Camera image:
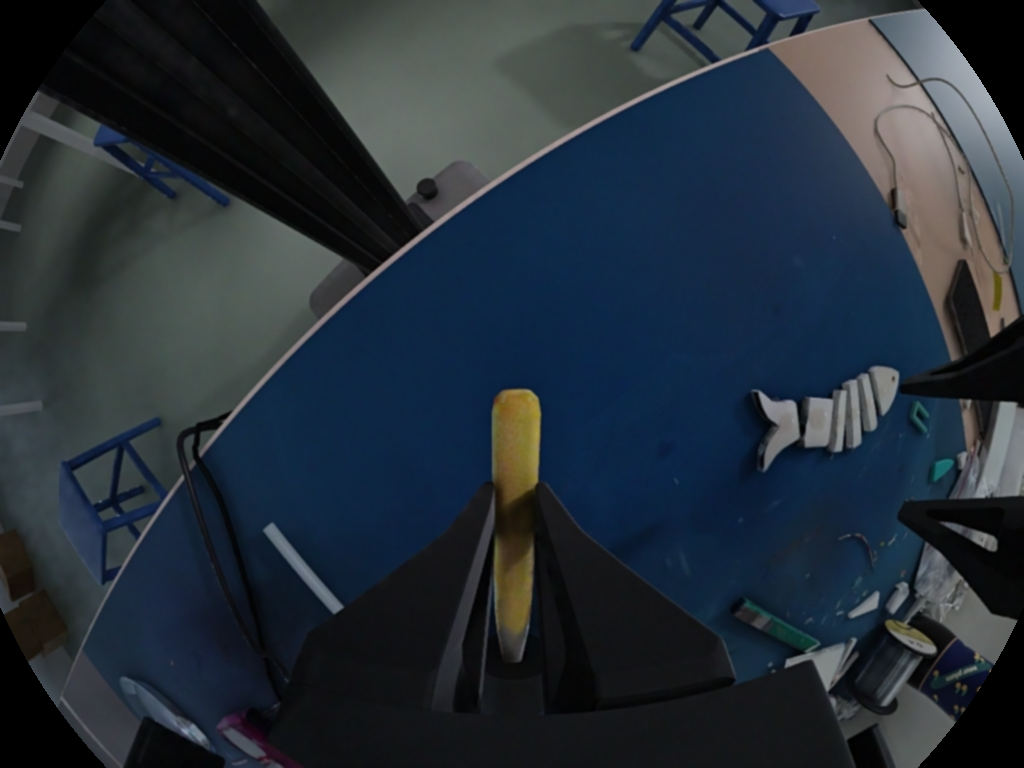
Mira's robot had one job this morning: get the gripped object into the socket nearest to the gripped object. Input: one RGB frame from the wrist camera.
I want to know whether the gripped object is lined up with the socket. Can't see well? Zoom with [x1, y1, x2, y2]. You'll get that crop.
[450, 590, 560, 700]
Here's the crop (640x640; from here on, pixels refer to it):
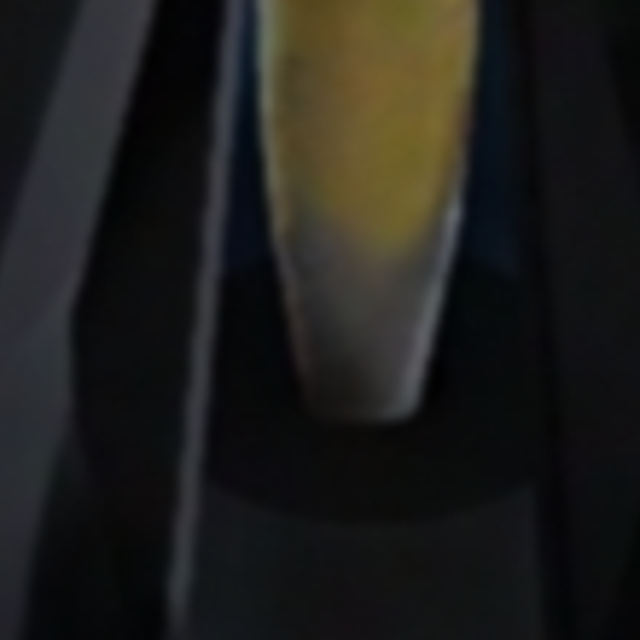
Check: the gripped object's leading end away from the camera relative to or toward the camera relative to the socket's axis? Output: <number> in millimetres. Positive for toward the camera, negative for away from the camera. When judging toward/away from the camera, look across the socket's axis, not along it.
4.6
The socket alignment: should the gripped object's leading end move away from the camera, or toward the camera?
away
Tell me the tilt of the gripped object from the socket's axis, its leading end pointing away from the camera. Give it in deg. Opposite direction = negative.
12
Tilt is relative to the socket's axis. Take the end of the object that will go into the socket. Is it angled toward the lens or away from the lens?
Away from the lens
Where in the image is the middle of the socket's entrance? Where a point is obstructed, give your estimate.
(369, 375)
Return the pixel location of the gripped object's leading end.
(360, 401)
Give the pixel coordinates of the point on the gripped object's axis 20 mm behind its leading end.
(363, 246)
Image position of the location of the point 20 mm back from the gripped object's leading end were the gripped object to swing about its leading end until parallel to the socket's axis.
(363, 204)
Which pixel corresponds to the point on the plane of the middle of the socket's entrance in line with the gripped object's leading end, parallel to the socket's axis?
(360, 415)
